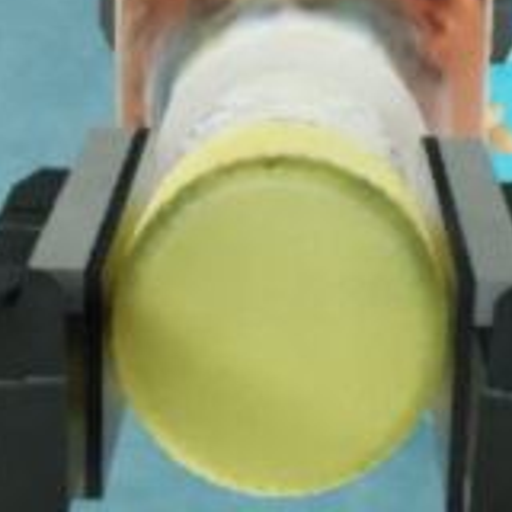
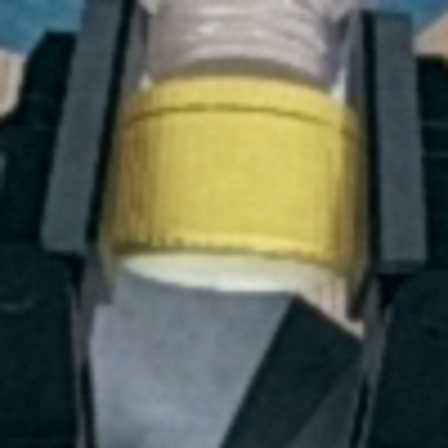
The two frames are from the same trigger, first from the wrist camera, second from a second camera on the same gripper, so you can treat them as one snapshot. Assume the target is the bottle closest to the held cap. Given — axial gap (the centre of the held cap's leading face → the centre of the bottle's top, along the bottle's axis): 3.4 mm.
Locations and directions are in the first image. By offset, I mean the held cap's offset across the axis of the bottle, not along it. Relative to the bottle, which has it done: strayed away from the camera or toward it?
away
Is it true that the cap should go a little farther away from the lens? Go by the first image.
No
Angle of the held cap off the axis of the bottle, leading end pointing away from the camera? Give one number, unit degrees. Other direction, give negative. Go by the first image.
8
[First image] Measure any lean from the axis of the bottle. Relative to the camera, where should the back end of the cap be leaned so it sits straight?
Away from the camera
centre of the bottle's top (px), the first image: [285, 231]
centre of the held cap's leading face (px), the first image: [282, 267]
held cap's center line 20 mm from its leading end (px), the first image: [279, 327]
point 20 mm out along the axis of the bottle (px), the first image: [276, 312]
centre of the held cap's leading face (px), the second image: [241, 115]
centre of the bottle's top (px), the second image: [241, 100]
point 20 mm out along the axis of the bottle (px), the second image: [236, 238]
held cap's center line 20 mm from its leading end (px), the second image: [232, 262]
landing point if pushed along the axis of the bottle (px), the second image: [242, 92]
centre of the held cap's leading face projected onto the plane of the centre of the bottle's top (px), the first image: [284, 254]
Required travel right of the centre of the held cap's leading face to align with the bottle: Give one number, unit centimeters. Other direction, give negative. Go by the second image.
0.0
